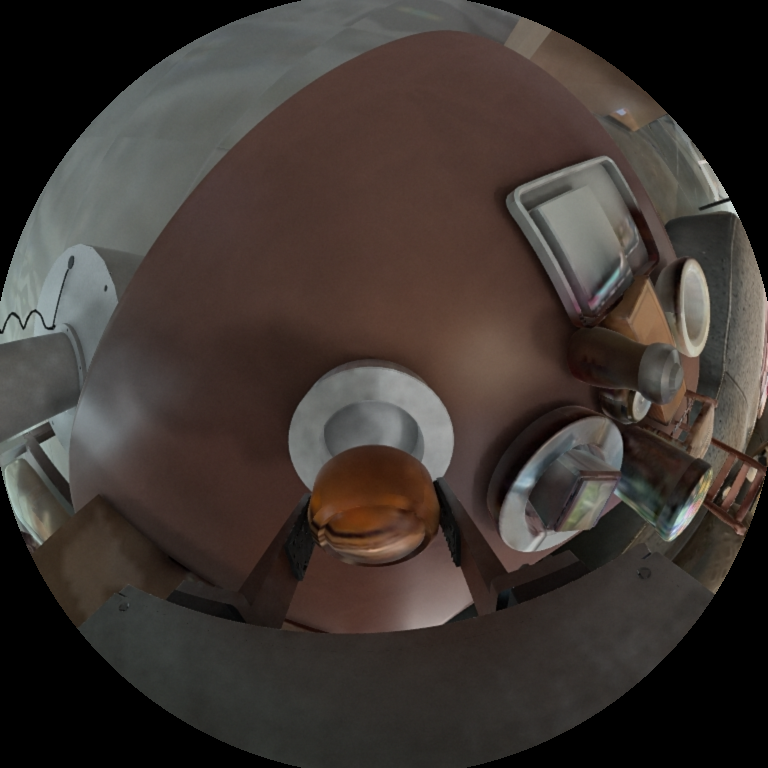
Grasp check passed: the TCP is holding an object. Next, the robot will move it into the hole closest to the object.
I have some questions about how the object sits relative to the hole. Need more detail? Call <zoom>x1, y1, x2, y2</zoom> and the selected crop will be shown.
<zoom>280, 320, 500, 540</zoom>
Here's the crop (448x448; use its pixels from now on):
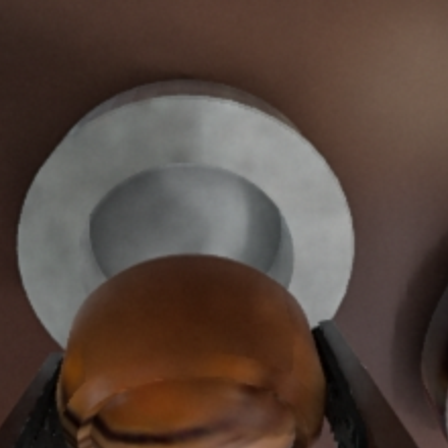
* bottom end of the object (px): [190, 340]
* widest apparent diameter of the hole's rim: 216 px
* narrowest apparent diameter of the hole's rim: 189 px
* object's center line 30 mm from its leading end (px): [192, 422]
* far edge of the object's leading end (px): [192, 408]
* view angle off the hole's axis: 28 degrees
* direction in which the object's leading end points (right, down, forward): [-0.05, -0.38, 0.92]
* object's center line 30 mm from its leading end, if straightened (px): [192, 410]
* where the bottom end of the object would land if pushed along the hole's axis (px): [188, 286]
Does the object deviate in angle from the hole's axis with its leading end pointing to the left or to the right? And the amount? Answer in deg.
0 degrees
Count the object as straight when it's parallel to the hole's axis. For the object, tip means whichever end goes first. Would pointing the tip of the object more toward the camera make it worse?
Yes
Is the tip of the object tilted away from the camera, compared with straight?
No
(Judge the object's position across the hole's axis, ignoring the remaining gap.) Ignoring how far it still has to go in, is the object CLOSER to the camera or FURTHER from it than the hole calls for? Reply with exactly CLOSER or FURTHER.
FURTHER
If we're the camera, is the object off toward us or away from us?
away from us
